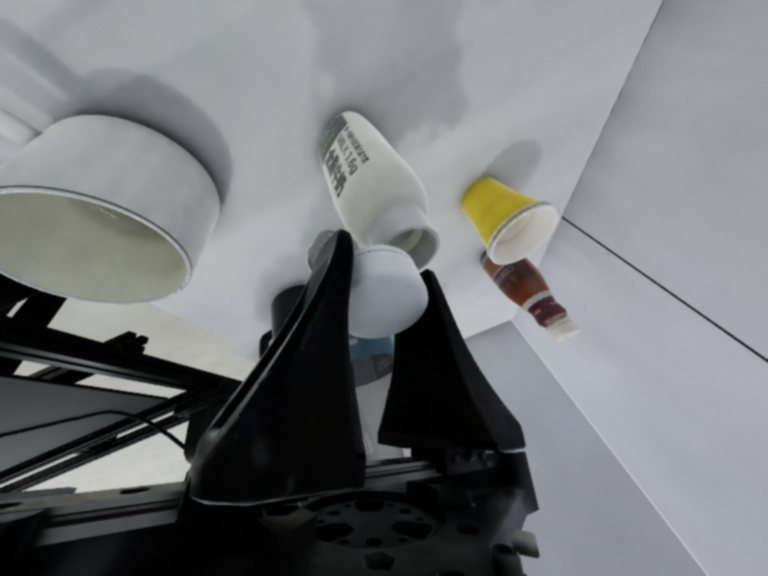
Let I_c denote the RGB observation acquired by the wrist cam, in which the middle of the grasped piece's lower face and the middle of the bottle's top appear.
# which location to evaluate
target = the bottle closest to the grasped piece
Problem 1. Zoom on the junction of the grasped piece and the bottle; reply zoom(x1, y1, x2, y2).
zoom(210, 110, 520, 420)
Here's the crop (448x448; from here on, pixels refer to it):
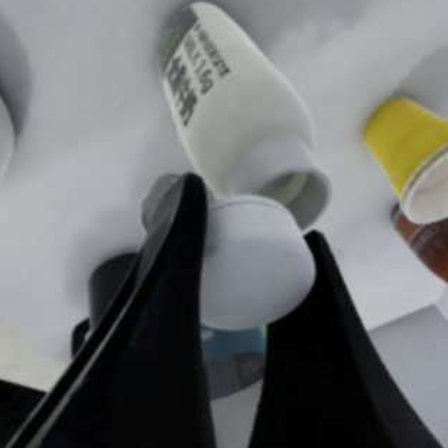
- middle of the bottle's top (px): (288, 207)
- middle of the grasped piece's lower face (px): (238, 249)
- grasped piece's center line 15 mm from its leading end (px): (248, 283)
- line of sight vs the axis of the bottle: 48.0 degrees
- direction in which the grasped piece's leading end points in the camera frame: [-0.22, -0.66, 0.72]
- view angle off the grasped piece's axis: 41.6 degrees
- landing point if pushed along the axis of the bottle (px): (227, 217)
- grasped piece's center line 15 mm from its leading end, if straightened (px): (253, 287)
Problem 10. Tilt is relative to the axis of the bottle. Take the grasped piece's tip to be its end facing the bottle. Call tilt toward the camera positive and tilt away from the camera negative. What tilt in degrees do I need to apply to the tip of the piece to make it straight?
+9.6°
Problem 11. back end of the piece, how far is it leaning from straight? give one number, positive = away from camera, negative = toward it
-9.6°
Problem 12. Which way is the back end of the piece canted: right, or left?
It's canted left.
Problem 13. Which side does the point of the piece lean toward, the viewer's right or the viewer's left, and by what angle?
The viewer's right, 1.5°
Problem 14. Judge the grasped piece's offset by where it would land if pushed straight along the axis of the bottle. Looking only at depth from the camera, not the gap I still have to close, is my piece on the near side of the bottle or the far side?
It's on the near side.
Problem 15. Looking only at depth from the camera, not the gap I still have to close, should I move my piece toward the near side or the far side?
Toward the far side.
